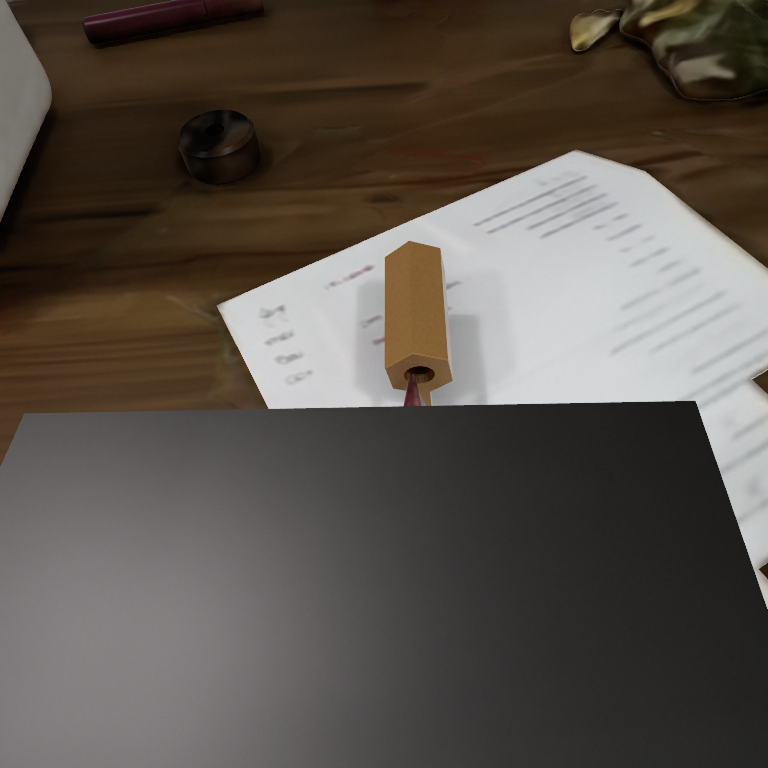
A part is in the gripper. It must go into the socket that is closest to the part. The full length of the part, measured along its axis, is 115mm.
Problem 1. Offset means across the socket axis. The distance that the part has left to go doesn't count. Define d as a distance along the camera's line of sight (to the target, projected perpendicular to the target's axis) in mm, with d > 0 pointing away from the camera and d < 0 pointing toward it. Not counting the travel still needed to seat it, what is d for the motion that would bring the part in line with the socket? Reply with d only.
4.4
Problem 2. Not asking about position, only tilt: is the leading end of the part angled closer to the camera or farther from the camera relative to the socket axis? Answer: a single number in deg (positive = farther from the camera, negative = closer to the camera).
-4
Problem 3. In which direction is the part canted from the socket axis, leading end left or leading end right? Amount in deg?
1 degree right
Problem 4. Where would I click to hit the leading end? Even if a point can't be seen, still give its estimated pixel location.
(412, 373)
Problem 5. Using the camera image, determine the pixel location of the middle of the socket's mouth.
(419, 375)
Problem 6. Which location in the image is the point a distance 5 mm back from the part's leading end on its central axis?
(412, 386)
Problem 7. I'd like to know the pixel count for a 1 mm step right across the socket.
3.0
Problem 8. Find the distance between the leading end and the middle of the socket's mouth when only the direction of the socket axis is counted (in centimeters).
0.25
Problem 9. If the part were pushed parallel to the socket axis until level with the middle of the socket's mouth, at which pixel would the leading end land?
(412, 367)
